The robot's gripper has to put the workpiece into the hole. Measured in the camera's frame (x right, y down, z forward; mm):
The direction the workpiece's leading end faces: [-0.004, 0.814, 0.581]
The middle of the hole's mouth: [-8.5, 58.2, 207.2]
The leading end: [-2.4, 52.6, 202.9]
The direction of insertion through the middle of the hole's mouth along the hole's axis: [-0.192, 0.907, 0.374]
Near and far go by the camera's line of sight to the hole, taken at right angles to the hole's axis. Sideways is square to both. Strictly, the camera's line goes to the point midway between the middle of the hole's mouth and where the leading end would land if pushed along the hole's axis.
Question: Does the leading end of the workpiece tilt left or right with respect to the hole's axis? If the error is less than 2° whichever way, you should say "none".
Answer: right

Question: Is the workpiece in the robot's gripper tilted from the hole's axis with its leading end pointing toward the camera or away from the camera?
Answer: away

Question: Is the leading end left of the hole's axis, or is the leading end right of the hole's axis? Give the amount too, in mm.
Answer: 4.8 mm right

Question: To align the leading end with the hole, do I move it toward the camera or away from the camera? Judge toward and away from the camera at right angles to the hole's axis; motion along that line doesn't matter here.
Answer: away
